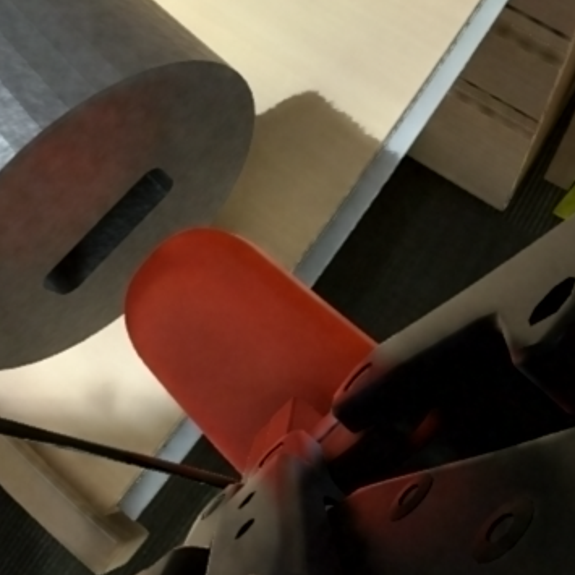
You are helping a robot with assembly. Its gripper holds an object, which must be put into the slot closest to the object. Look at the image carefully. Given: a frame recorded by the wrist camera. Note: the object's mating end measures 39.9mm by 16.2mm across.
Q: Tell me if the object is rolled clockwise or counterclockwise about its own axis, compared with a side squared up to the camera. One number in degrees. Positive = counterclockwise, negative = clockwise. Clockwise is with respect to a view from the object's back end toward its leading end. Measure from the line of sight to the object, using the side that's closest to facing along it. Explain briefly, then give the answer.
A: Across its leading end, its midline runs from x=131, y=288 to x=181, y=230
Square to the camera, that would run from x=127, y=286 to x=185, y=232
So it's rolled about 14° counterclockwise
Answer: 14

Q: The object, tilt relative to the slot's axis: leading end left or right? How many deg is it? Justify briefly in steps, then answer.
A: Leading end at x=156, y=259
30 mm back along its center line: x=243, y=347
If it were straight, that would be at x=244, y=346
The difference has a component of 1.1 px left
At about 4.35 px/mm, that's 1.1 / 4.35 = 0.3 mm
Its back end leans asin(0.3 / 30) = 1° that way, so its leading end points right
Answer: right, 1°

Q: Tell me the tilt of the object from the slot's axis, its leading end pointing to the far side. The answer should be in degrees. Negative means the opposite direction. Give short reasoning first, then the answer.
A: Leading end at x=156, y=259
30 mm back along its center line: x=243, y=347
If it were straight, that would be at x=244, y=346
The difference has a component of 0.6 px to the near side
At about 0.96 px/mm, that's 0.6 / 0.96 = 0.6 mm
Its back end leans asin(0.6 / 30) = 1° that way, so its leading end points to the far side
Answer: 1

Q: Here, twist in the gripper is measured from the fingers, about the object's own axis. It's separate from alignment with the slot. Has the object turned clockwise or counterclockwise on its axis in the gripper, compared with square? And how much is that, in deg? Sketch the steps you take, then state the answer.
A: Across its leading end, its midline runs from x=131, y=288 to x=181, y=230
Square in the fingers, that would run from x=130, y=288 to x=182, y=230
So it's rolled about 2° counterclockwise
Answer: counterclockwise, 2°

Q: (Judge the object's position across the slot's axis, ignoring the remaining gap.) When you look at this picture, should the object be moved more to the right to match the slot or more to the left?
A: left

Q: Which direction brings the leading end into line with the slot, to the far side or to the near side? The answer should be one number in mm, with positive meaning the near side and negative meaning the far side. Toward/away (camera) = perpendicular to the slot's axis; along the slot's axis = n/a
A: 2.0

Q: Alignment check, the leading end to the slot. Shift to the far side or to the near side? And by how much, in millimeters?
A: near side, 2.0 mm

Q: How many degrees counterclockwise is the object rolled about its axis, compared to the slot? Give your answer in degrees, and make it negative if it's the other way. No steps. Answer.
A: 8

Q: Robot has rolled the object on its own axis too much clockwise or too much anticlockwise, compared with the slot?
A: anticlockwise
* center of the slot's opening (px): x=109, y=233
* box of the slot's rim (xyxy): [43, 169, 173, 294]
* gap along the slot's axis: 12.7 mm
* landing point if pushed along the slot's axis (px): x=123, y=225
